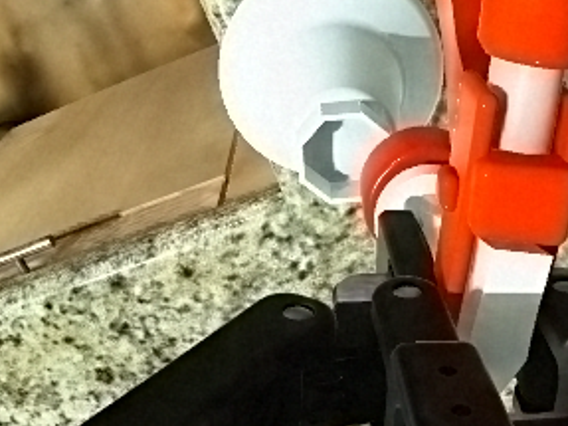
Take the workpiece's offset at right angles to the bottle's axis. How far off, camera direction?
10 mm too far from the camera.
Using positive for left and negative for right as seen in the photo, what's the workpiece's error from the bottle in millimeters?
-18 mm
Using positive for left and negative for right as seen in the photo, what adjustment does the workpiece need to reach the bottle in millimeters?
+18 mm
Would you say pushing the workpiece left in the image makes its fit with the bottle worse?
No
